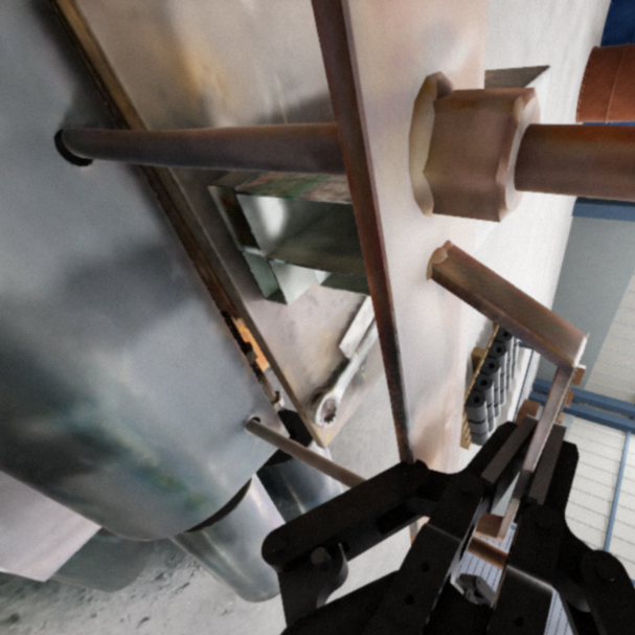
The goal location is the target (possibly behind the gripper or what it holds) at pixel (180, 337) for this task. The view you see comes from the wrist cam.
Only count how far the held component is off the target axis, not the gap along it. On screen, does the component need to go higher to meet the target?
No

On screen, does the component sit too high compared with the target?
Yes
